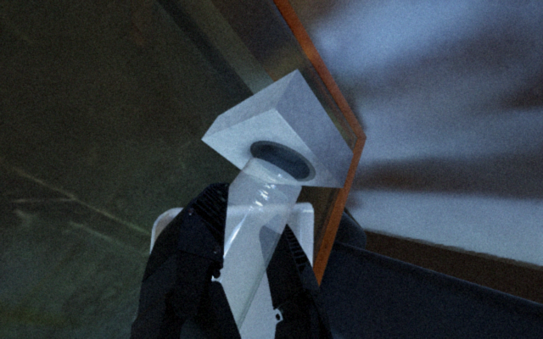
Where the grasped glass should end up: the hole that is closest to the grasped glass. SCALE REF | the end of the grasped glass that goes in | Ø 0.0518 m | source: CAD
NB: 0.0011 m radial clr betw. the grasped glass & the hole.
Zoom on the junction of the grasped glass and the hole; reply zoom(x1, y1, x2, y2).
zoom(140, 69, 410, 339)
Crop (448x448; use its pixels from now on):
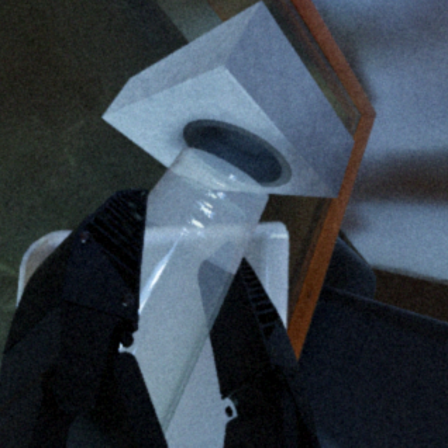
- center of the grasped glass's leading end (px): (225, 173)
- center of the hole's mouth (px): (235, 157)
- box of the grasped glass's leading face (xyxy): [183, 145, 269, 198]
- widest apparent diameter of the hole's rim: 99 px
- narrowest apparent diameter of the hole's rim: 42 px
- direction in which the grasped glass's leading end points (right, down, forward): [0.50, -0.84, 0.22]
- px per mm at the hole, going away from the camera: 0.8
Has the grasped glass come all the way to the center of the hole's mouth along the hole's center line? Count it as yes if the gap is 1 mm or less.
no
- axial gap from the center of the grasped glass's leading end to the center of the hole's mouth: 14.7 mm
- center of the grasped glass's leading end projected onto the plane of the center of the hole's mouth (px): (237, 149)
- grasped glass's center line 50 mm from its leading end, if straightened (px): (179, 268)
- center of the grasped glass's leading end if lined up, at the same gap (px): (224, 179)
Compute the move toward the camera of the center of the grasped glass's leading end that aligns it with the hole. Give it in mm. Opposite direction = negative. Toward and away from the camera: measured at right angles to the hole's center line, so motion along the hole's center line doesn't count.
-9.7
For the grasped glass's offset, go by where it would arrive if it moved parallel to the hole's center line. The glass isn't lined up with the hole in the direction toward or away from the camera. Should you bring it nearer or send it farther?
Farther
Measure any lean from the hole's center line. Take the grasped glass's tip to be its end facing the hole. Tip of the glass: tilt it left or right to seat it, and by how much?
Left by 4°
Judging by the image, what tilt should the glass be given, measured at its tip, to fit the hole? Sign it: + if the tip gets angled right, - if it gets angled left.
-4°
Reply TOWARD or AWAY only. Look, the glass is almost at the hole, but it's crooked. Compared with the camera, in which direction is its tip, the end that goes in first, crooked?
TOWARD
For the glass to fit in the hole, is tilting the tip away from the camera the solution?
Yes
